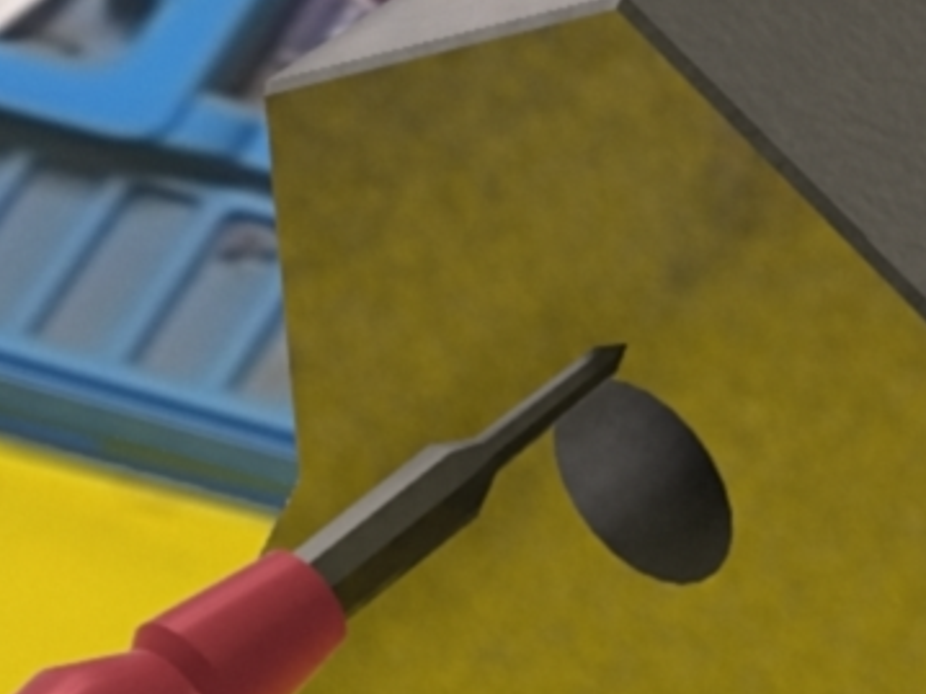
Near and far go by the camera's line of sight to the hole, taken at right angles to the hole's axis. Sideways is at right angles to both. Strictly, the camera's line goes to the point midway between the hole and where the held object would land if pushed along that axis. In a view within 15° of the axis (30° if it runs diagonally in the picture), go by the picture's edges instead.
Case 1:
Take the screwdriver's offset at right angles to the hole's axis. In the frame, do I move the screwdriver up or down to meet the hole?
down
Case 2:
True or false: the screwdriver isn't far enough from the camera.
True
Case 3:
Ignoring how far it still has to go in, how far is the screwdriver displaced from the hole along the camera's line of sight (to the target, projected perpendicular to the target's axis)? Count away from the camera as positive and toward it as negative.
-7 mm
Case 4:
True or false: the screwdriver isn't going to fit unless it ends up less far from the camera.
False
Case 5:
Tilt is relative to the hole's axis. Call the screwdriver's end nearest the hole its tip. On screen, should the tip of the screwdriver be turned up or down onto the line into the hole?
down
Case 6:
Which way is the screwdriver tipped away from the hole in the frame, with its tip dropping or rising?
rising
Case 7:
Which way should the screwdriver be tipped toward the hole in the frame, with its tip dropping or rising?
dropping
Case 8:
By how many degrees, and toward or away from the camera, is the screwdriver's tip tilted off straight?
10 degrees, toward the camera.
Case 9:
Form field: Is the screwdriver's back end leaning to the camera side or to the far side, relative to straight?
The back end leans 10° to the far side.
